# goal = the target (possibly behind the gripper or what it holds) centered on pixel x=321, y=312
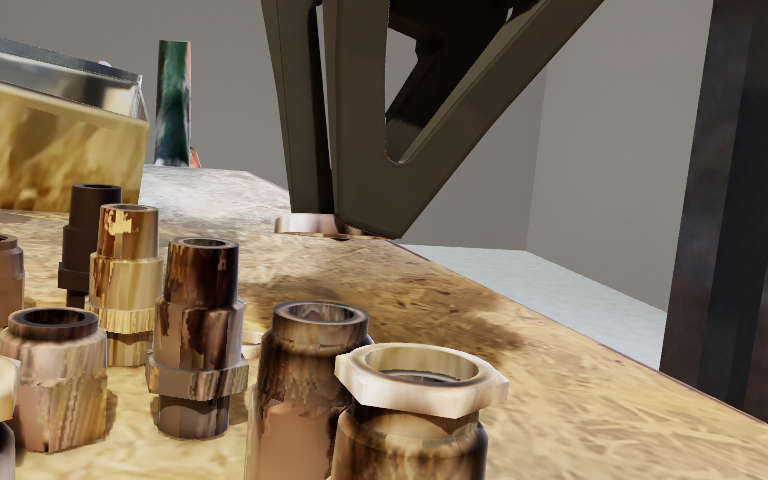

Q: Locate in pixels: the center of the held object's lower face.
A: [337, 236]
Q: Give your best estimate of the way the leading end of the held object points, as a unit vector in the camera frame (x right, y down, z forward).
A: [-0.05, 1.00, -0.04]
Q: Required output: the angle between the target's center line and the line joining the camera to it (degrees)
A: 76
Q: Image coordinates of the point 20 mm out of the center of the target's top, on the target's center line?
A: [328, 222]
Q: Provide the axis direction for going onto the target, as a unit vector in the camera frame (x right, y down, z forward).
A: [-0.09, 0.98, 0.15]
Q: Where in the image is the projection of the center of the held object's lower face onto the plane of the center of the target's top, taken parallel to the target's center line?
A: [330, 308]
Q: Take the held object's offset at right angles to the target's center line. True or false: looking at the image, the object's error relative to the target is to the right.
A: True
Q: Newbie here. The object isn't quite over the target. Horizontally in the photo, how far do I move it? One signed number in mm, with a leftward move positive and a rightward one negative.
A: +2.1 mm
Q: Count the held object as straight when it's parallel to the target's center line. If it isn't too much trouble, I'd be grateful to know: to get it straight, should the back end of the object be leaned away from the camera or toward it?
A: Toward
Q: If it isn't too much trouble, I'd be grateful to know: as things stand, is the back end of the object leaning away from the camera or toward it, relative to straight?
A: Away
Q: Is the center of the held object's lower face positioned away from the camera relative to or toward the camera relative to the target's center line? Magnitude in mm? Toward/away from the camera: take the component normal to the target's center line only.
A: 4.3 mm away
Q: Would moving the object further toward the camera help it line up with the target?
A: Yes
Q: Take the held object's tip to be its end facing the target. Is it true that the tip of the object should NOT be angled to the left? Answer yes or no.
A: no
